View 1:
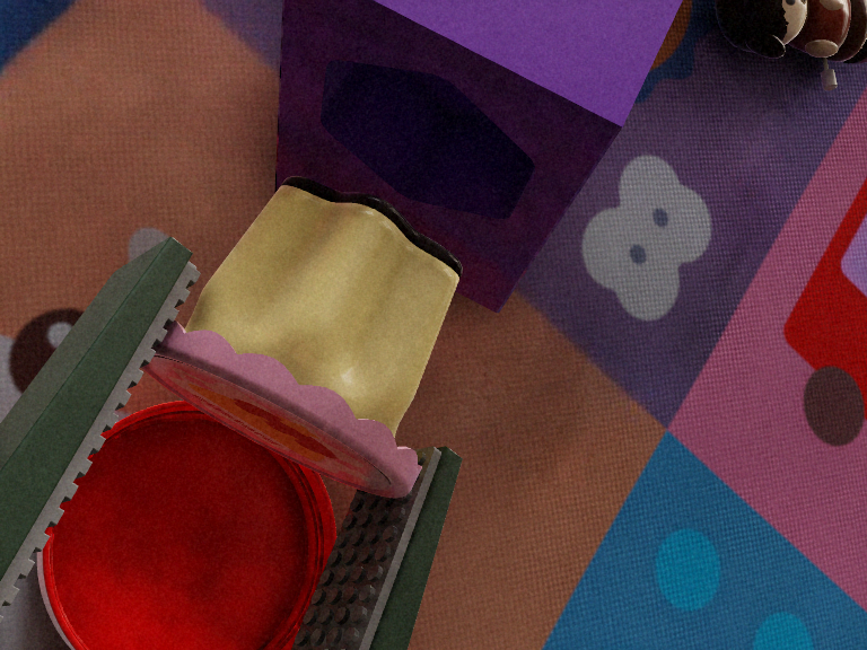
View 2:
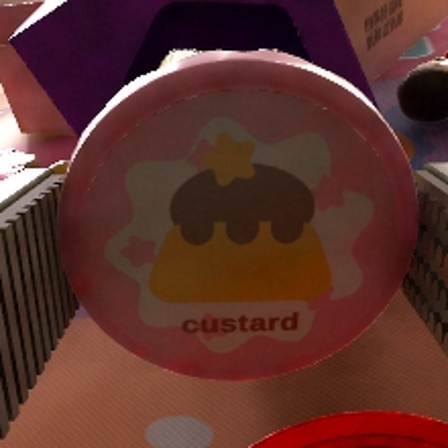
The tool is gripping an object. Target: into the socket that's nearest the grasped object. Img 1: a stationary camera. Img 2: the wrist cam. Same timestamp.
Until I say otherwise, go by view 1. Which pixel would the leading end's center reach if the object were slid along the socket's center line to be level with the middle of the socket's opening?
[424, 143]
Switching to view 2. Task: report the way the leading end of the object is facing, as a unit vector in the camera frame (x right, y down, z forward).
[-0.09, -0.65, 0.76]
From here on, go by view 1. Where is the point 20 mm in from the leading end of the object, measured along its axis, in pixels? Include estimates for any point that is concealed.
[325, 322]
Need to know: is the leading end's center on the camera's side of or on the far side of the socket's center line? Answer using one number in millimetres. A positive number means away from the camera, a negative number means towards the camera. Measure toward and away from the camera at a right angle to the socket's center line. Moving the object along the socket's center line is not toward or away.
-0.7
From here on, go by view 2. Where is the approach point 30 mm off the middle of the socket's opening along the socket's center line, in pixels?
[227, 158]
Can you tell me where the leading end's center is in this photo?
[226, 142]
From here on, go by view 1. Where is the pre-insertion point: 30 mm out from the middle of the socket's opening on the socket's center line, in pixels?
[356, 263]
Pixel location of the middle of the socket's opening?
[422, 144]
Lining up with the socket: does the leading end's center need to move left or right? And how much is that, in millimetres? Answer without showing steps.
0.2 mm left
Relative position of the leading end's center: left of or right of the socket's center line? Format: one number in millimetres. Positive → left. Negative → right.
-0.2
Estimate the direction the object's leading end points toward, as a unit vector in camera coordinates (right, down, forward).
[0.44, -0.85, 0.29]
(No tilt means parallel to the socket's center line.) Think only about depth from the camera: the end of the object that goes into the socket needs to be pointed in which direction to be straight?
Away from the camera
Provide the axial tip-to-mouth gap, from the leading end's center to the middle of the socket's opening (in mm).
23.3
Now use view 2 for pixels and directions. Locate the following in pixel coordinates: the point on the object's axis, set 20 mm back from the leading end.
[232, 186]
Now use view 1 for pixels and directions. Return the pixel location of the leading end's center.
[373, 235]
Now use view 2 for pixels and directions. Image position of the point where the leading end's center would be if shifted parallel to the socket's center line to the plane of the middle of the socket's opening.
[223, 108]
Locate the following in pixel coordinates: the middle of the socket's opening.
[223, 111]
